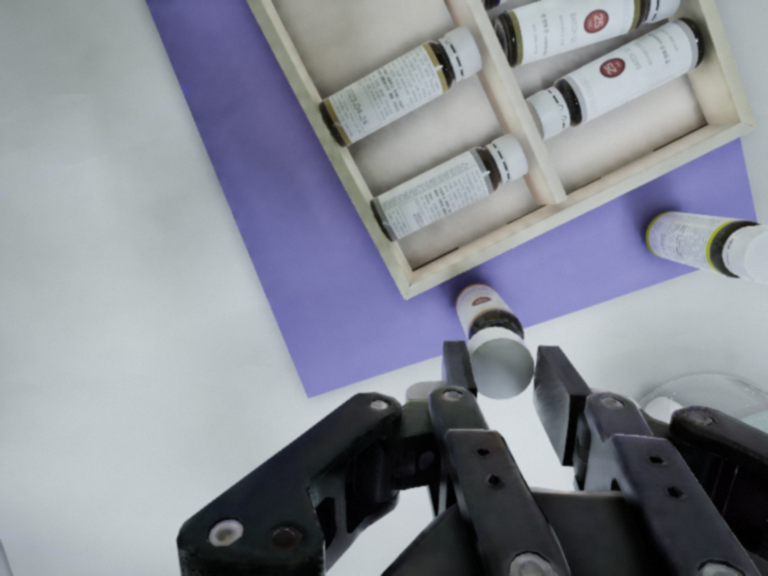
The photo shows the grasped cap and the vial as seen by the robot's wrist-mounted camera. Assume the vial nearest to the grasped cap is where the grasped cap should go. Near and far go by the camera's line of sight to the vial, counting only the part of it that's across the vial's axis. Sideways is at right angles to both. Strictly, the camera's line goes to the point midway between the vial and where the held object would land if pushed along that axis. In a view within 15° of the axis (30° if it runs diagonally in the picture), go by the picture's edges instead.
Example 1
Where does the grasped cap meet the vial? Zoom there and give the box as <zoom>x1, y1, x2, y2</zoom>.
<zoom>410, 270, 560, 420</zoom>
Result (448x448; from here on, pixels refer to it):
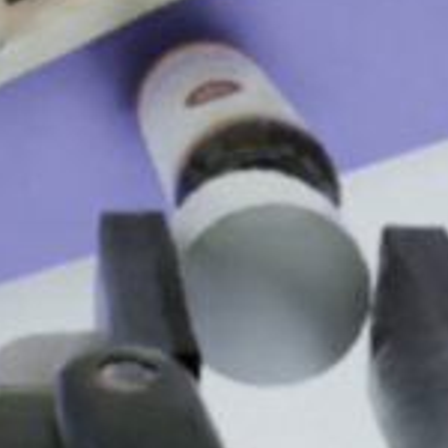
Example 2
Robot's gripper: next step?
Move the grasped cap 4 mm right and 11 mm away from the camera. Then slide it straight on.
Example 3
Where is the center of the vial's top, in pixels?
(270, 219)
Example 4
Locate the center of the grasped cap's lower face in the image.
(252, 254)
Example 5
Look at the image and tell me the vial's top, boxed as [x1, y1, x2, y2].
[205, 157, 335, 281]
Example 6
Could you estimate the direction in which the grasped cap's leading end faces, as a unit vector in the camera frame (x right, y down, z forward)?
[0.07, -0.20, 0.98]
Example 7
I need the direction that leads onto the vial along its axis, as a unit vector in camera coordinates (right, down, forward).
[0.04, -0.21, 0.98]
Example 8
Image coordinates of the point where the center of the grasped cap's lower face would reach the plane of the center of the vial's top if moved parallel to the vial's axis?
(208, 168)
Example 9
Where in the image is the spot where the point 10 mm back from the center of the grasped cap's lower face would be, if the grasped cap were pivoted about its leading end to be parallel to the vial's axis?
(268, 286)
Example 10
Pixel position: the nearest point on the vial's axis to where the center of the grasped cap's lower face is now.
(326, 315)
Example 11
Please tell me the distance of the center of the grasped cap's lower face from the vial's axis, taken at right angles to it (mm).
11
